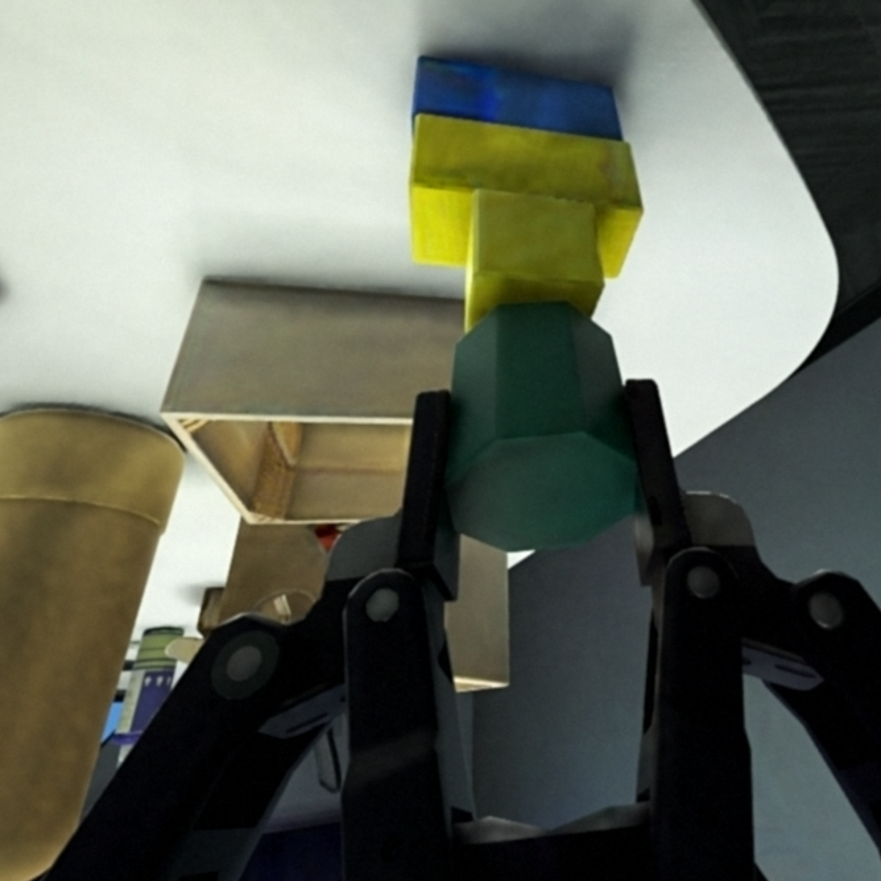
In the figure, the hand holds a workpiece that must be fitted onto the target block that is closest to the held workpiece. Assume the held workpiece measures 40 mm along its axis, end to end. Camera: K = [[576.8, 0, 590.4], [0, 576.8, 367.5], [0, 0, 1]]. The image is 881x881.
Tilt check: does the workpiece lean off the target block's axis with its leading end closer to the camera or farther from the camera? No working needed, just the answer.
Farther

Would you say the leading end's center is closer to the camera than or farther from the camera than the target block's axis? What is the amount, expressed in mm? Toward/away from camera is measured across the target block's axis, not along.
Farther, 6.7 mm

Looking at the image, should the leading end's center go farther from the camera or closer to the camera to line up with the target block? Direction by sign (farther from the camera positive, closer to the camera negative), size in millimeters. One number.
-6.7

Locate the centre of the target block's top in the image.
(531, 318)

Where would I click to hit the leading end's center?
(535, 363)

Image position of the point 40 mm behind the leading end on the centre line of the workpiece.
(543, 498)

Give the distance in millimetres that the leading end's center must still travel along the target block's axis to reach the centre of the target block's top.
8.8 mm

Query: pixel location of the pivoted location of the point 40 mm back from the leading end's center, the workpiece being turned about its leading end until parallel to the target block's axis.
(543, 525)

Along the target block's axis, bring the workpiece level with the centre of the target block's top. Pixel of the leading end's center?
(533, 334)

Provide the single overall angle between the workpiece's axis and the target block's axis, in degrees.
17°
